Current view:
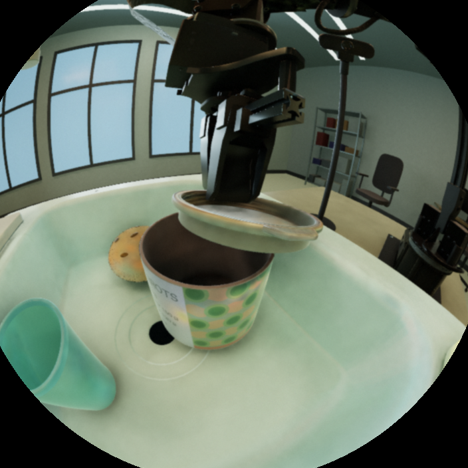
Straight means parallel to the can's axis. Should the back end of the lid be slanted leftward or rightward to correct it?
It should be slanted leftward.
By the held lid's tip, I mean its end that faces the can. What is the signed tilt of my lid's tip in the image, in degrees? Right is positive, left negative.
-5.1°
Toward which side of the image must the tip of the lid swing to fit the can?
Right
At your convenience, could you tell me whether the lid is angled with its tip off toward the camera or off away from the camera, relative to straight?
Toward
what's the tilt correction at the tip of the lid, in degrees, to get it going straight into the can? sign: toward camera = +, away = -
-12.1°
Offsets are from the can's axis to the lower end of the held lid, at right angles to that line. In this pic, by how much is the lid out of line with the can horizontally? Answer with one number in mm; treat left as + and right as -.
-16.7 mm
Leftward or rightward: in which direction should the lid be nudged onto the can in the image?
Leftward
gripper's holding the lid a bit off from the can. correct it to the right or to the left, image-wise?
to the left
